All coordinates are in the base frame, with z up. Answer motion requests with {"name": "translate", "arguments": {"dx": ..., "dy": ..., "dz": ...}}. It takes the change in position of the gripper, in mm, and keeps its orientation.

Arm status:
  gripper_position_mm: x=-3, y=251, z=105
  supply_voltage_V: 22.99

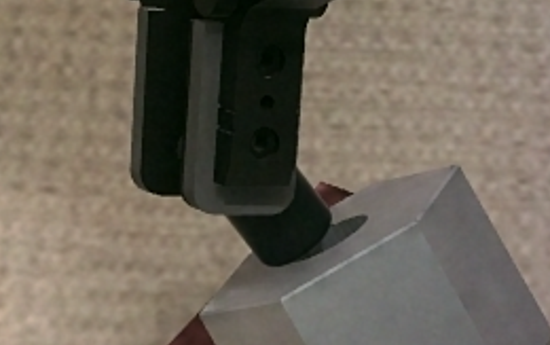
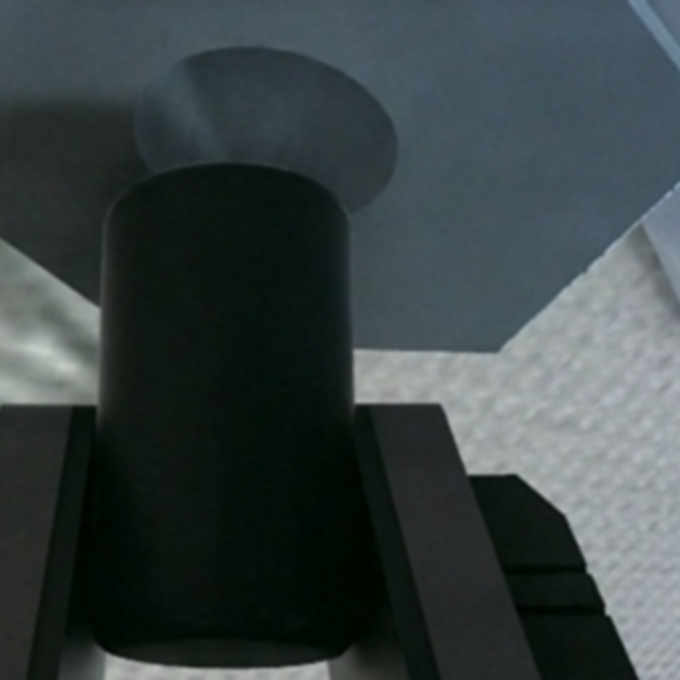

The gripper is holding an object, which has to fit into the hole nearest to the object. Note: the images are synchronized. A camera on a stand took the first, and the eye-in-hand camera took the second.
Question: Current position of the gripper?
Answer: x=-3, y=251, z=105
